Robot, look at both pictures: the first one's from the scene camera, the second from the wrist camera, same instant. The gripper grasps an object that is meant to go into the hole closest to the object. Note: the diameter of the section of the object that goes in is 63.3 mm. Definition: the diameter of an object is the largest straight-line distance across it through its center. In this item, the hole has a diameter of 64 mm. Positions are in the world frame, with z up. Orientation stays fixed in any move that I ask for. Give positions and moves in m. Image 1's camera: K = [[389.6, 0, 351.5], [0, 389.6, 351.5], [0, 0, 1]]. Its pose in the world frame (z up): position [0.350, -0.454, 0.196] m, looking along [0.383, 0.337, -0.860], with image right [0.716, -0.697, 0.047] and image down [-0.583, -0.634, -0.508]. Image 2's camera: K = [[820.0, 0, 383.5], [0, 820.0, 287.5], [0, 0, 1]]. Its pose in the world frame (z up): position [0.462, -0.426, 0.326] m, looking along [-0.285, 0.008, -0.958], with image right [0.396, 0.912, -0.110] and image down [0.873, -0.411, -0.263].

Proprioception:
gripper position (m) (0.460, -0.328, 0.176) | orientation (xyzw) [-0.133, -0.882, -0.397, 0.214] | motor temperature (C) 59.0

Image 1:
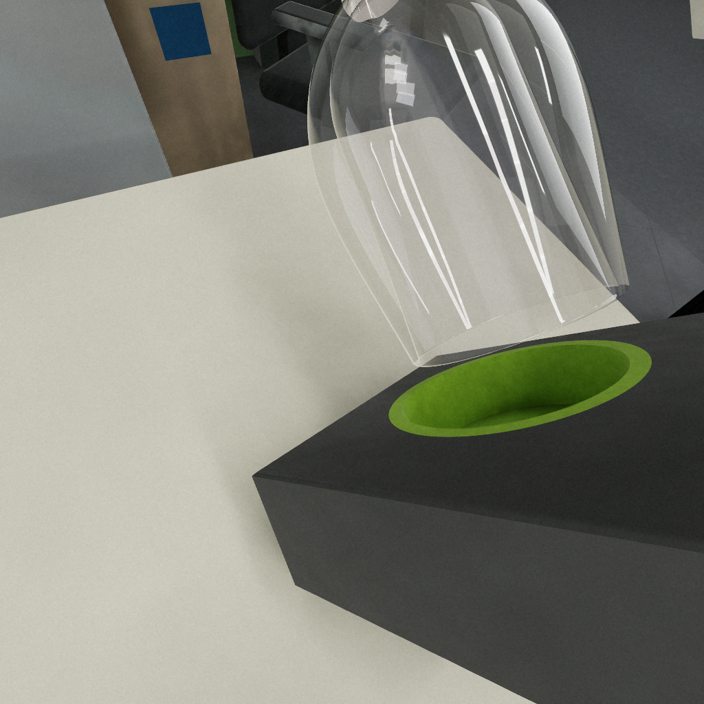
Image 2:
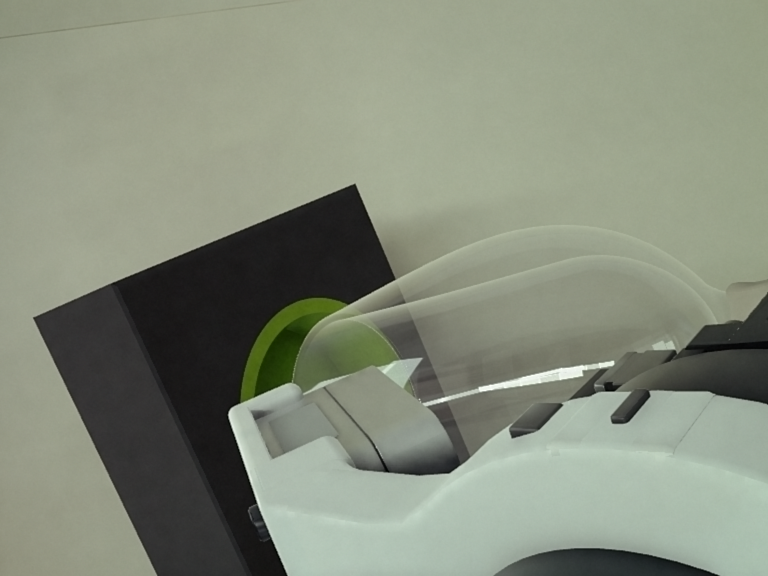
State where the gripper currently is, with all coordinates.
(0.460, -0.328, 0.176)
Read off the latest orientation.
[-0.133, -0.882, -0.397, 0.214]
